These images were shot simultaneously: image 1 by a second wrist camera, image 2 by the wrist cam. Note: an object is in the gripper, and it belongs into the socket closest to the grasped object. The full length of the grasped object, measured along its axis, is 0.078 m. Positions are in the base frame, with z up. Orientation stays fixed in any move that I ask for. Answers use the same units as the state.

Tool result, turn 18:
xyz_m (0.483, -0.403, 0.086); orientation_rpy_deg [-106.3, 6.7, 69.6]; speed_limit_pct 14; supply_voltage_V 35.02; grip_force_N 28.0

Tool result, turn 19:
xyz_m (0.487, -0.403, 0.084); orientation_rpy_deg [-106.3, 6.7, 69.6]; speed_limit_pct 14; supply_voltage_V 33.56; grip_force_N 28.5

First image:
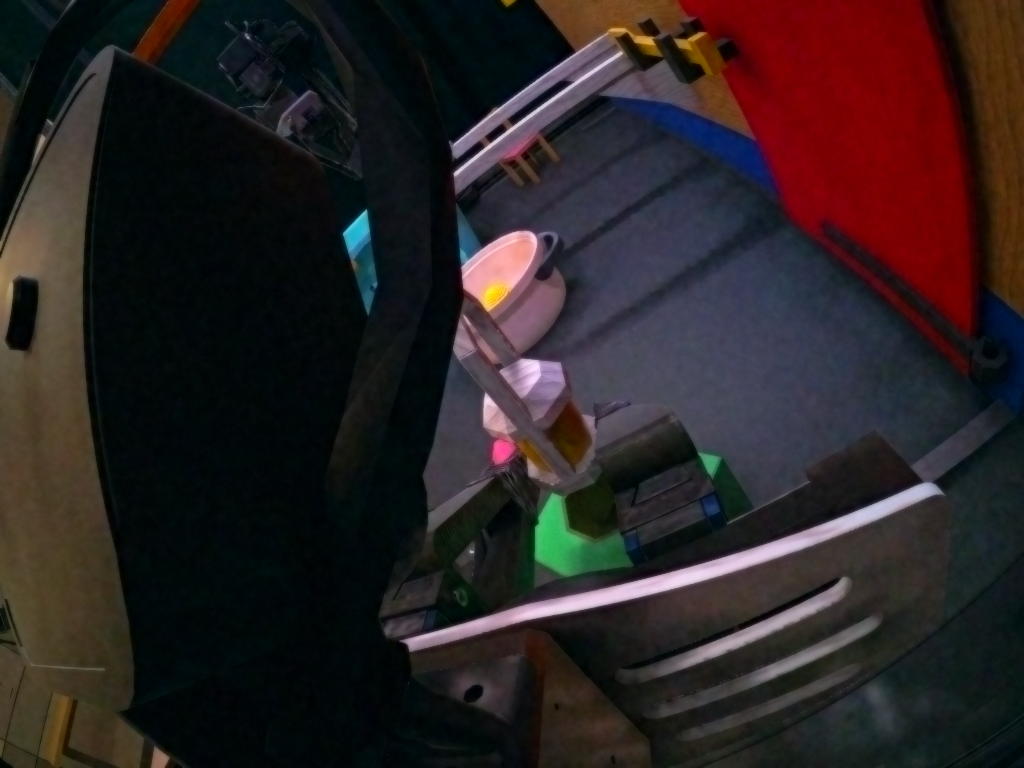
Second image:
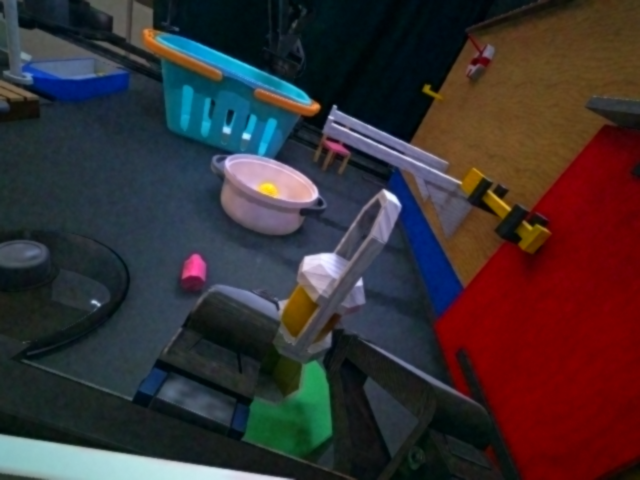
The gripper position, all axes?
(0.487, -0.403, 0.084)

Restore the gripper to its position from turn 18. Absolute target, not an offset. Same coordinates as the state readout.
(0.483, -0.403, 0.086)

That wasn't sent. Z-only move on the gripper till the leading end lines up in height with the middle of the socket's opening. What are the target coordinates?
(0.487, -0.403, 0.054)
